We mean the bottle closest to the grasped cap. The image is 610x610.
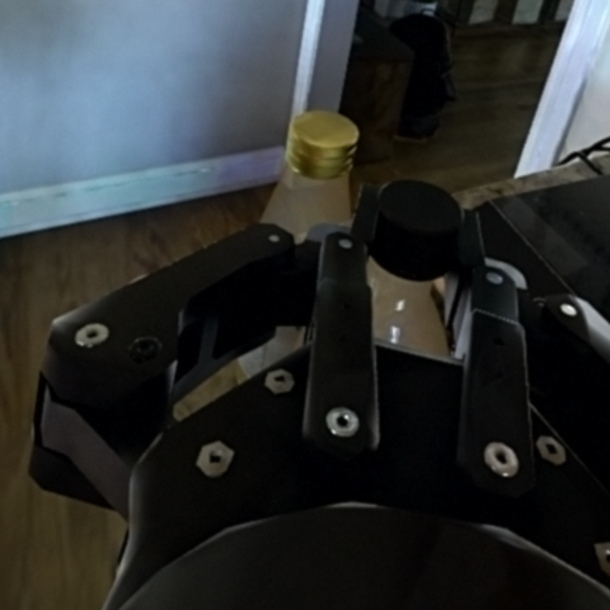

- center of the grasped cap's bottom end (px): (409, 249)
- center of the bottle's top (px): (404, 251)
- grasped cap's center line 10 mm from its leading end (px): (415, 224)
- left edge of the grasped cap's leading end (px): (367, 236)
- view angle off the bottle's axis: 47 deg

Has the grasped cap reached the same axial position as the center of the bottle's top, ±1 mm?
no
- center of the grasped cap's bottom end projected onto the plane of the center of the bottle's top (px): (406, 259)

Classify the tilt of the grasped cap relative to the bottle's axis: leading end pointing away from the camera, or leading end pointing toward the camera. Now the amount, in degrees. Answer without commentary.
5 deg toward

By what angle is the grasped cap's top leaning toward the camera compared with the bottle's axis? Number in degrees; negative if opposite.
-5

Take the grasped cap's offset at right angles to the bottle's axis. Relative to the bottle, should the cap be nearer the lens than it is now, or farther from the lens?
Farther

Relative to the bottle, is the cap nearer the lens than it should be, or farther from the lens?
Nearer
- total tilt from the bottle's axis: 5 deg
